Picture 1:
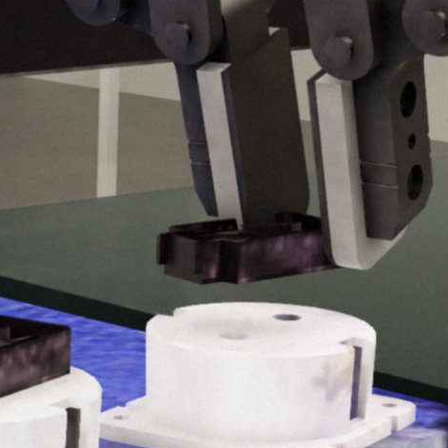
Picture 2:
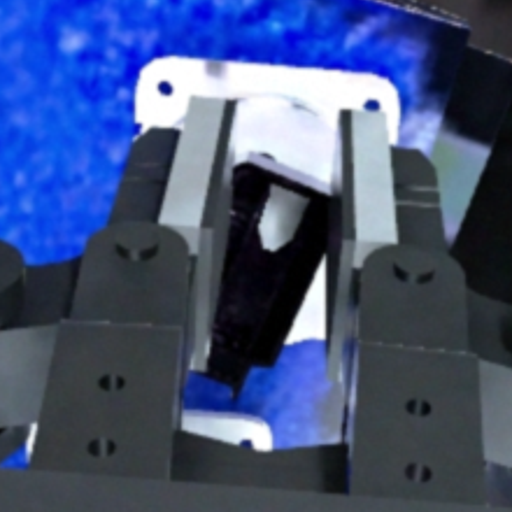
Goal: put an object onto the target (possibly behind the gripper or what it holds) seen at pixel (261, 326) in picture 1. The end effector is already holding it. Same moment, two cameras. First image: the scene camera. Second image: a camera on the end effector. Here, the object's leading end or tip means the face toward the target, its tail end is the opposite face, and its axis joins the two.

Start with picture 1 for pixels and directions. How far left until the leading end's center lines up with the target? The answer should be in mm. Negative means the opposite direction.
-1.9
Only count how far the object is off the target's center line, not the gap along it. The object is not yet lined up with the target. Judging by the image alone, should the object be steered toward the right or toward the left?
Toward the right
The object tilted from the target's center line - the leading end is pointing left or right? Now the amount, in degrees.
0°
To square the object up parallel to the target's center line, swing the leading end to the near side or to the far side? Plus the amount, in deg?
1° to the near side
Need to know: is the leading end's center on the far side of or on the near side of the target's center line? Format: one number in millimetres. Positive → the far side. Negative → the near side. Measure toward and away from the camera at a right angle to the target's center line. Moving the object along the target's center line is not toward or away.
-2.6
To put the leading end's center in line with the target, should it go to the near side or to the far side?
far side
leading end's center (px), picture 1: (253, 267)
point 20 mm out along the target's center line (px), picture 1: (265, 217)
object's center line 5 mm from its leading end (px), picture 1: (254, 240)
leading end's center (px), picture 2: (250, 266)
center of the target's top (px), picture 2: (256, 227)
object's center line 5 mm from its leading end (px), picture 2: (249, 276)
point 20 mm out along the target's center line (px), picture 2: (251, 262)
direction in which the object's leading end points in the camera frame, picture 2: [0.00, -0.29, 0.96]
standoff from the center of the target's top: 11.3 mm
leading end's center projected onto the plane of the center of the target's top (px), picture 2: (253, 246)
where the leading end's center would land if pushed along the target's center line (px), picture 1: (250, 329)
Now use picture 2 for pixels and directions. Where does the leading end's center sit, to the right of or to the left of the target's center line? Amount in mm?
0.2 mm left
